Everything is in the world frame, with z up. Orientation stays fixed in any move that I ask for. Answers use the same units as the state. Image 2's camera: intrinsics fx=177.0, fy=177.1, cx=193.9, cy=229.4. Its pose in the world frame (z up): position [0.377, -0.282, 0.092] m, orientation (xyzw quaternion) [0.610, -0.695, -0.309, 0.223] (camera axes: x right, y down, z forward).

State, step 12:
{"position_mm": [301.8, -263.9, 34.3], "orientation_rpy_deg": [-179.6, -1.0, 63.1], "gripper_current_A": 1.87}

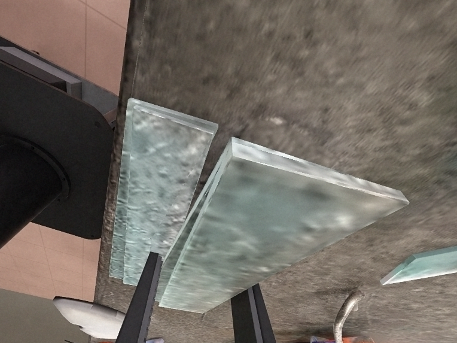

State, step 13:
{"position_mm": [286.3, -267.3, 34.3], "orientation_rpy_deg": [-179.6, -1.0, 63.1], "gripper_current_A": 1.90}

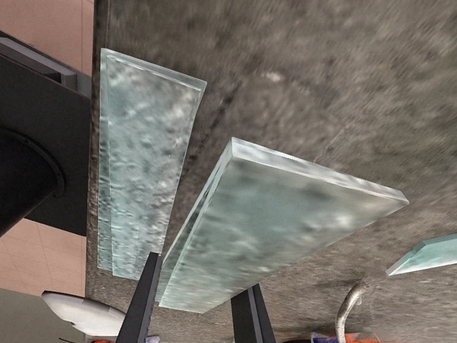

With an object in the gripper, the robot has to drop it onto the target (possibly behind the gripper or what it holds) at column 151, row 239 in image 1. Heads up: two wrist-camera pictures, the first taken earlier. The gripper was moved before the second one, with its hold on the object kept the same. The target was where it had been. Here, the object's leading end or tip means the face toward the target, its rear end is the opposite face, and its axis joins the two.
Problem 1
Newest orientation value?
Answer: [-179.6, -1.0, 63.1]
